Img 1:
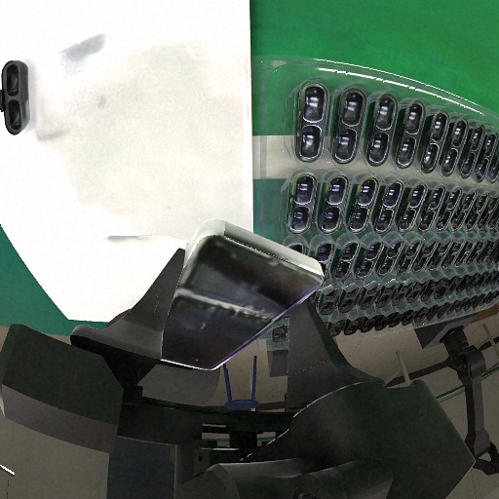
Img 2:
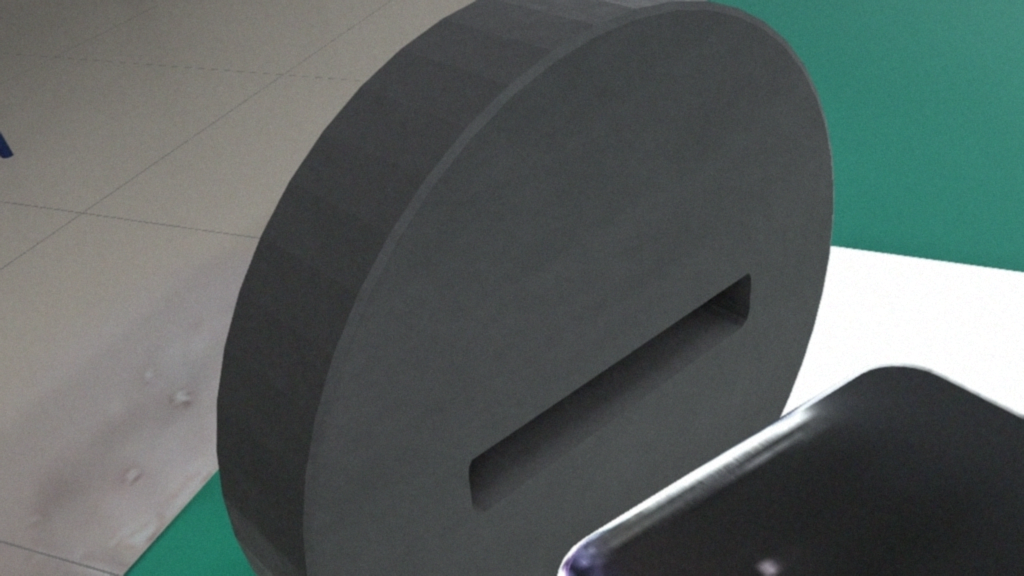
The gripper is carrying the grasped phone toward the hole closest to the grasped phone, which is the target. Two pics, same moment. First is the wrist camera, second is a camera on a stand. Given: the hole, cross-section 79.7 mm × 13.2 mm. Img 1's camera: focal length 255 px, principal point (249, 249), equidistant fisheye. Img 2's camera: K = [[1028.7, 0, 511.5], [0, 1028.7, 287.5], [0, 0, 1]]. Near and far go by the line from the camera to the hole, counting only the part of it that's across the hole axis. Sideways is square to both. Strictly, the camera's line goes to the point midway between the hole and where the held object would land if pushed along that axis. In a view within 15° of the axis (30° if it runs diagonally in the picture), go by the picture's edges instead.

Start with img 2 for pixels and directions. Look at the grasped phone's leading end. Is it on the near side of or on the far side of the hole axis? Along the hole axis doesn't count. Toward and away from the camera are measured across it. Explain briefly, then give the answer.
Img 2: leading end at (727, 471), hole at (625, 383)
Img 1: leading end at (176, 358), hole at (158, 358)
Let g be the gap along the axis, d the offset away from img 2's camera, and s the offset downward in img 2
s ≈ 4.6 mm
In img 2 it looks 20.3 mm out along the axis: 0.85 g + 0.53 d - 0.01 s = 20.3
In img 1 it looks 17.0 mm across the axis (right is positive): -0.76 d + 0.65 s = 17.0
Solving: g = 35.4 mm, d = -18.4 mm
So: Near side
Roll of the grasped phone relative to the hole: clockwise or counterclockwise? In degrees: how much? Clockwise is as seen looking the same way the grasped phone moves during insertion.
0°
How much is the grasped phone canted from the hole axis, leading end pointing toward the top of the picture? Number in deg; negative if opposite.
5
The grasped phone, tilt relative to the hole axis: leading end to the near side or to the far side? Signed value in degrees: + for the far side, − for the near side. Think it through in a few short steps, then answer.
If it were straight, the grasped phone would be seen about 65° from end-on
It's seen about 60° from end-on
Its tail end leans 65 - 60 = 5° to the near side, so its leading end points to the far side
So: 5
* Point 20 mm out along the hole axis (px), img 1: (160, 352)
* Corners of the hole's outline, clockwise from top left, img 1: (125, 345), (193, 359), (193, 370), (122, 356)
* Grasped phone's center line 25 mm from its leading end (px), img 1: (184, 350)
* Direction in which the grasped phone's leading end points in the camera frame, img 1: [-0.50, 0.64, 0.58]
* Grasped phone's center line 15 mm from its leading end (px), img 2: (802, 523)
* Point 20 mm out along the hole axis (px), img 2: (709, 429)
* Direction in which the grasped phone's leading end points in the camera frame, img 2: [-0.58, -0.39, 0.72]
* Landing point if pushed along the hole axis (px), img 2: (565, 378)
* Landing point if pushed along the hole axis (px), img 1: (171, 370)
